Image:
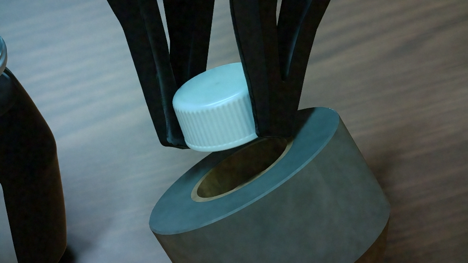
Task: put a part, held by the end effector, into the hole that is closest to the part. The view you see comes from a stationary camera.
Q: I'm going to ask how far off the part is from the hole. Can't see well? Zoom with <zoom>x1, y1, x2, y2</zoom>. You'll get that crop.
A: <zoom>130, 40, 340, 250</zoom>
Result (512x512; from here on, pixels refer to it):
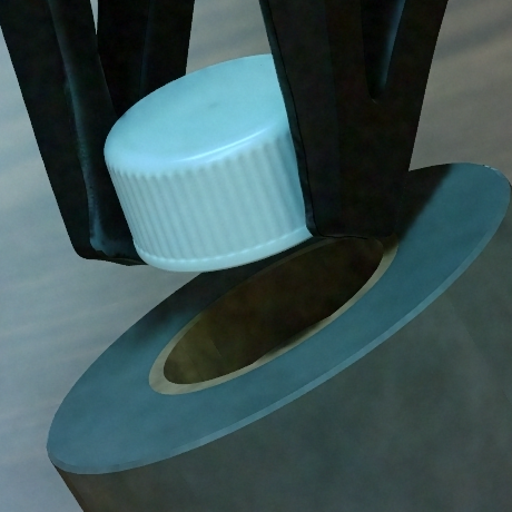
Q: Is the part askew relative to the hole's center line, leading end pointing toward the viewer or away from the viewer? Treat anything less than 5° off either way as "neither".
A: Away
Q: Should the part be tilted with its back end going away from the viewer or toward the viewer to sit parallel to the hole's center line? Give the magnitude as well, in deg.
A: Away, 9°
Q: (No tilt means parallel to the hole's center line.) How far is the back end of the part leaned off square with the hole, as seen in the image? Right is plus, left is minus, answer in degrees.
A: 10°
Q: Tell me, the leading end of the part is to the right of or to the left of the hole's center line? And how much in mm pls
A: Right, 4.2 mm
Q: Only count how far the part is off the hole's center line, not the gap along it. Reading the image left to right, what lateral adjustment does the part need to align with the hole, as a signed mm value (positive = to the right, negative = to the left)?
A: -4.2 mm
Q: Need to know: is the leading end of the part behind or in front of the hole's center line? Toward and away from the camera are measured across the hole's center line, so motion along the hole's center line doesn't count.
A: Behind
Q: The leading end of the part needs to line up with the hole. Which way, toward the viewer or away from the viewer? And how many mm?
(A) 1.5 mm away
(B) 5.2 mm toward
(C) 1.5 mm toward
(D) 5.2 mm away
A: B
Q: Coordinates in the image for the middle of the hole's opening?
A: (272, 309)
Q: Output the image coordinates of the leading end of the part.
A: (252, 210)
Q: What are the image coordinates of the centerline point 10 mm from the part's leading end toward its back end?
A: (226, 141)
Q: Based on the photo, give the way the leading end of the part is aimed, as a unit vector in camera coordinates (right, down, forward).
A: [0.31, 0.86, 0.40]
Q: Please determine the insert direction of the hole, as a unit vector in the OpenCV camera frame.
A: [0.50, 0.82, 0.26]
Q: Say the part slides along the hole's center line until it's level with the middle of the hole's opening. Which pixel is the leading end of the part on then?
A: (295, 281)
